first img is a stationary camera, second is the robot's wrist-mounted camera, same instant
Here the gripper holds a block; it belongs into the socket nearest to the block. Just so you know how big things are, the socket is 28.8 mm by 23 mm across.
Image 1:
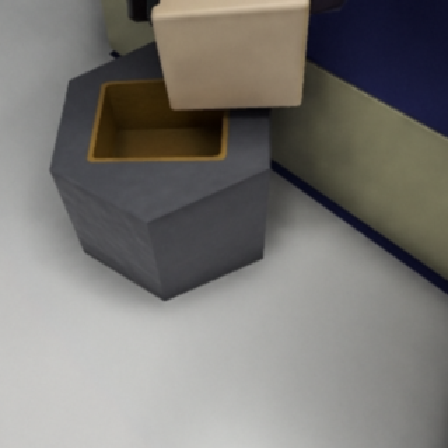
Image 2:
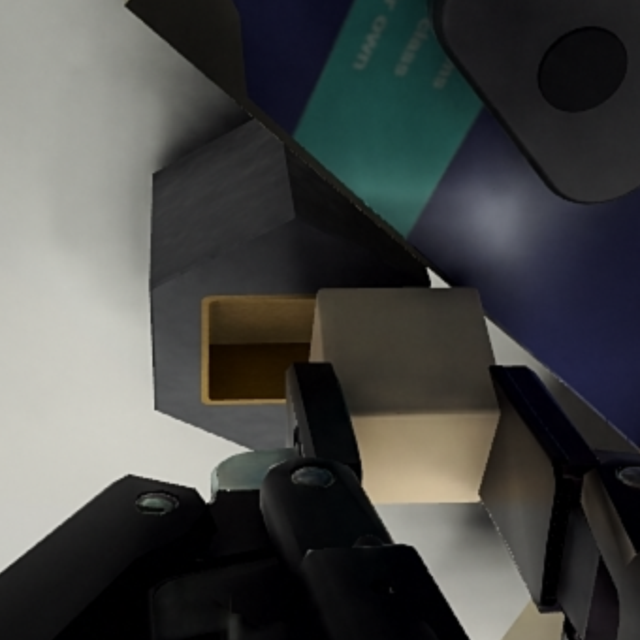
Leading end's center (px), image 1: (236, 69)
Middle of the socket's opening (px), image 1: (159, 118)
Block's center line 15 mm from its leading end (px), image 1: (236, 20)
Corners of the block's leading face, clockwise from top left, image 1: (178, 35), (302, 27), (301, 108), (170, 112)
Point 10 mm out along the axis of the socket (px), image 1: (154, 87)
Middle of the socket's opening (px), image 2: (287, 351)
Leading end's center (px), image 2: (388, 333)
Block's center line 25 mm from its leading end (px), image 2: (411, 441)
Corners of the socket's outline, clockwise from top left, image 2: (207, 300), (372, 297), (360, 397), (208, 400)
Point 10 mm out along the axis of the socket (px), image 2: (291, 386)
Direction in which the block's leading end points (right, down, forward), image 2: [-0.03, -0.72, 0.70]
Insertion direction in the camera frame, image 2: [-0.02, -0.64, 0.76]
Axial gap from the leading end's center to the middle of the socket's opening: 6 mm
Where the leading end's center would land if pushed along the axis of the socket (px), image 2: (383, 313)
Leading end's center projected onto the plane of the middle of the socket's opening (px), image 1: (236, 88)

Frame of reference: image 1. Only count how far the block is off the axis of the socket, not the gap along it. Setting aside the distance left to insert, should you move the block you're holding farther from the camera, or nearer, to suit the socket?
Nearer

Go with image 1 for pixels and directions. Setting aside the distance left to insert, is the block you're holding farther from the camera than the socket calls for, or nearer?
Farther

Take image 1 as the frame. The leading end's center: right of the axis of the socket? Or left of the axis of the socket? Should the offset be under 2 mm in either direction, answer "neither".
Right

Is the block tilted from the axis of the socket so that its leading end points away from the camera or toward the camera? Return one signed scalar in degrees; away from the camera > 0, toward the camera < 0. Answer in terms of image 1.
+6

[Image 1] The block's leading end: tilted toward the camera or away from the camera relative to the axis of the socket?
Away
